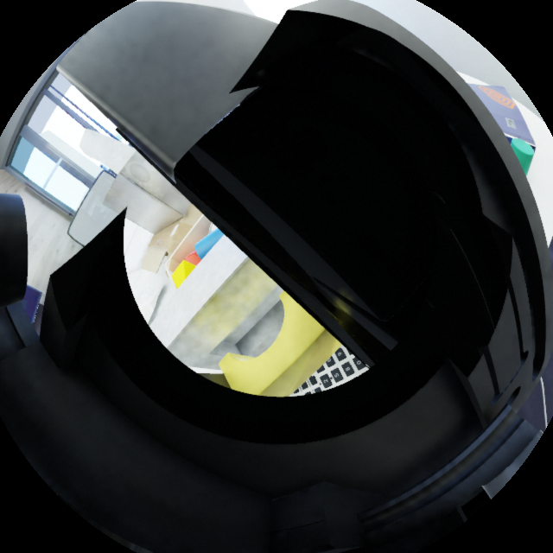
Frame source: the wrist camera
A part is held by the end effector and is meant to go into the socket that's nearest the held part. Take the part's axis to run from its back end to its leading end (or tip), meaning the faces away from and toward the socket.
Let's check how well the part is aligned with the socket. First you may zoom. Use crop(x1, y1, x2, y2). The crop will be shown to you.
crop(150, 250, 340, 440)
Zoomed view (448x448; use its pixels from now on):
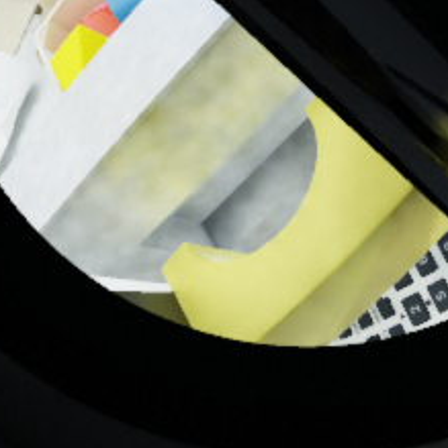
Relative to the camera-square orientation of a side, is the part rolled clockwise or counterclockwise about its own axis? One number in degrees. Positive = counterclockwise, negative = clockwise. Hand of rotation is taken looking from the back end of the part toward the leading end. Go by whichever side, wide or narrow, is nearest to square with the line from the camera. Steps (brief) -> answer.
Across its leading end, its midline runs from [205, 274] to [366, 95]
Square to the camera, that would run from [176, 264] to [382, 118]
So it's rolled about 22° counterclockwise
=> +22
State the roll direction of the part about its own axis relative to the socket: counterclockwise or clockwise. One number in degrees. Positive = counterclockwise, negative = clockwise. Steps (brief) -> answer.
Across its leading end, its midline runs from [205, 274] to [366, 95]
Matched to the socket, that would run from [199, 273] to [370, 99]
So it's rolled about 4° counterclockwise
=> +4
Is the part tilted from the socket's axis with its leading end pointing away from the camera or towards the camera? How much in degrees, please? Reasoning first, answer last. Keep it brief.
If it were straight, the part would be seen about 62° from end-on
It's seen about 56° from end-on
Its back end leans 62 - 56 = 6° towards the camera, so its leading end points away from the camera
=> 6 degrees away
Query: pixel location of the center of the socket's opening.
[267, 172]
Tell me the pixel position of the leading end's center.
[280, 192]
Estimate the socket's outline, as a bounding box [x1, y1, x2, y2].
[138, 50, 383, 258]
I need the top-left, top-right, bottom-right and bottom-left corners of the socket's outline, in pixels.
[329, 50], [383, 102], [221, 258], [138, 245]
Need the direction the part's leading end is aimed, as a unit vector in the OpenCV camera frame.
[-0.51, -0.52, 0.69]
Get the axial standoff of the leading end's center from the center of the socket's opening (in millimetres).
6.5
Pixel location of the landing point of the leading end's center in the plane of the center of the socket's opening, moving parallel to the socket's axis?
[266, 173]
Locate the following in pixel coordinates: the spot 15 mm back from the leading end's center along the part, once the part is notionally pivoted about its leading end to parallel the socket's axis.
[317, 242]
